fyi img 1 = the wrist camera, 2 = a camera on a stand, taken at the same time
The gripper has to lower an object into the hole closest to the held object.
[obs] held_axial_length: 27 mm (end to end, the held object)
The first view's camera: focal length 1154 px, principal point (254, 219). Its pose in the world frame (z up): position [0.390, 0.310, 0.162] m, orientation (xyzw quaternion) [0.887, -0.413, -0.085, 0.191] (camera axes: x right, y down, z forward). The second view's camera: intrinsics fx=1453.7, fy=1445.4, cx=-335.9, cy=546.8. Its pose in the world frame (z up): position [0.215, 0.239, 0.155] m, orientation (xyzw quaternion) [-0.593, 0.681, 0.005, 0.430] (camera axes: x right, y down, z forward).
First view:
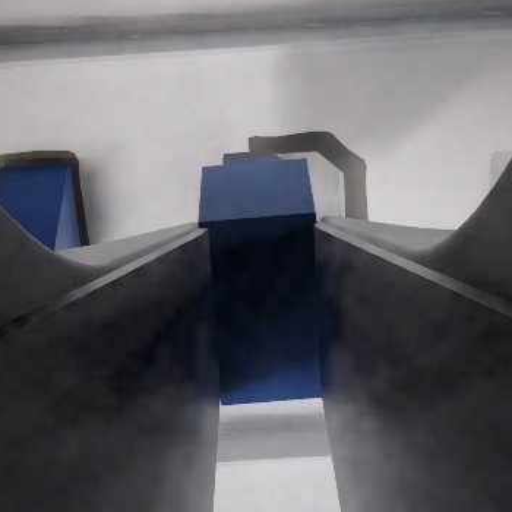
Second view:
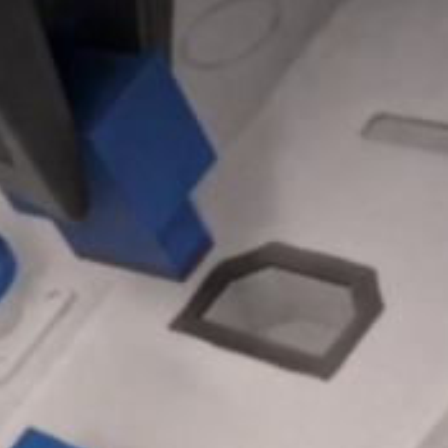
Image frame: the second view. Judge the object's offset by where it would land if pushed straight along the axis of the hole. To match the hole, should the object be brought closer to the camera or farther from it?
Closer
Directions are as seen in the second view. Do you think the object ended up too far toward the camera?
No
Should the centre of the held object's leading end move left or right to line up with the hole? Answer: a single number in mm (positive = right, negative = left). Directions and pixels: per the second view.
9.5
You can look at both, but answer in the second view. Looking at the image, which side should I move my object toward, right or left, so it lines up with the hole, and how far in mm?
Right, 9.5 mm
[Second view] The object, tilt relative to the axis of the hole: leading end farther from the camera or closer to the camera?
Closer
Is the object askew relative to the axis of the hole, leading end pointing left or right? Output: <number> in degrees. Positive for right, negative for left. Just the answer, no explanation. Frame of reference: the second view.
0.6
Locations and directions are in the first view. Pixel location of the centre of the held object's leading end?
(261, 214)
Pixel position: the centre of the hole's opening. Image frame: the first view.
(309, 213)
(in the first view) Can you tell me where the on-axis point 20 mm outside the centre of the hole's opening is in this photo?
(317, 279)
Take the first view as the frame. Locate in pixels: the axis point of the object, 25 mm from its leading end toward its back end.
(266, 305)
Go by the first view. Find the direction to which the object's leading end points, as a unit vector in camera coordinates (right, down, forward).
[-0.01, -0.38, 0.93]
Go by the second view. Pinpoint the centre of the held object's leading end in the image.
(148, 245)
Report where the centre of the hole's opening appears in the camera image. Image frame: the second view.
(282, 304)
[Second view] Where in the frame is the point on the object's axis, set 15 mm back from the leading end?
(93, 158)
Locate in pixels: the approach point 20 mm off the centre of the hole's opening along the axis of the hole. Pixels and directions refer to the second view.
(224, 196)
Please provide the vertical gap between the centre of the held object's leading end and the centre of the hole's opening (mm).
16.5 mm
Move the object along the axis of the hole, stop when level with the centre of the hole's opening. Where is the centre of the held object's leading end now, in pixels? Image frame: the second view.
(199, 328)
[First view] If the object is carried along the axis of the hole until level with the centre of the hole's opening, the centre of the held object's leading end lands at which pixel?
(260, 165)
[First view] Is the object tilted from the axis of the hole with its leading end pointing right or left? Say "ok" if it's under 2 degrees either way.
ok
